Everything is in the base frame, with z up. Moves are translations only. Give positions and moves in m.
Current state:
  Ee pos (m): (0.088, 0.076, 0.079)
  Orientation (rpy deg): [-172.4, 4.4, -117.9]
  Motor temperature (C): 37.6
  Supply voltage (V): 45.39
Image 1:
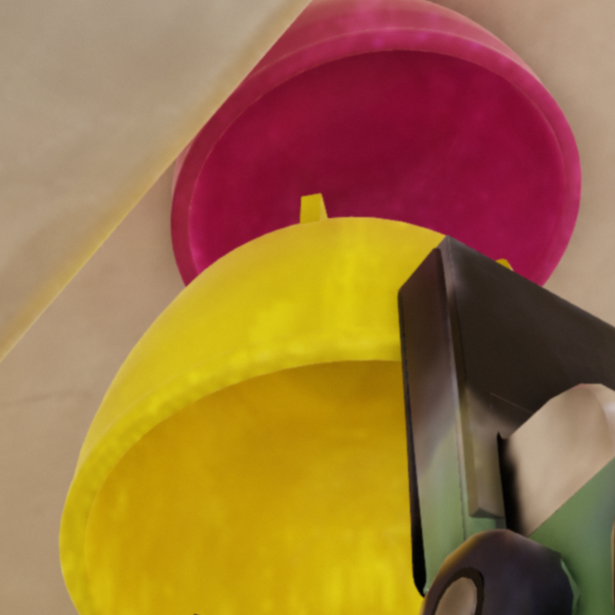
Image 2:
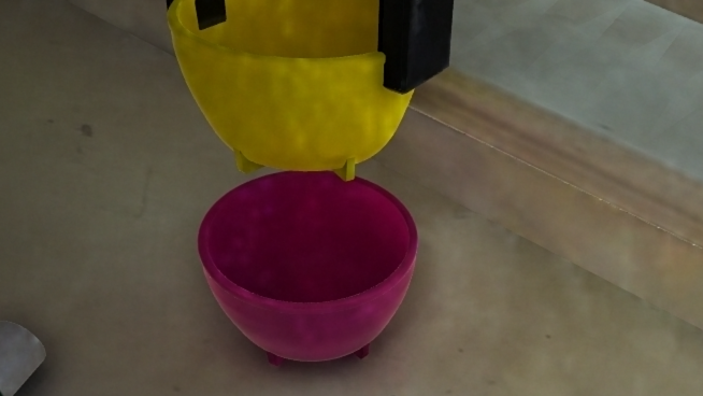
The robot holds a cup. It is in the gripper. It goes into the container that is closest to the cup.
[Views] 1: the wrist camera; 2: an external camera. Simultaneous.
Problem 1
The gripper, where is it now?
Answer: (0.088, 0.076, 0.079)
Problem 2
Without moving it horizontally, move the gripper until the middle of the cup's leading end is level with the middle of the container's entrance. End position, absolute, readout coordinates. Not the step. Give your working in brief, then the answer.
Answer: Now at (0.088, 0.076, 0.079)
Move by (0.000, 0.000, -0.023)
x: 0.088 + 0.000 = 0.088
y: 0.076 + 0.000 = 0.076
z: 0.079 - 0.023 = 0.056
So: (0.088, 0.076, 0.056)
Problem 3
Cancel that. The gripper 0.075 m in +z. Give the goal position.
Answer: (0.088, 0.076, 0.154)
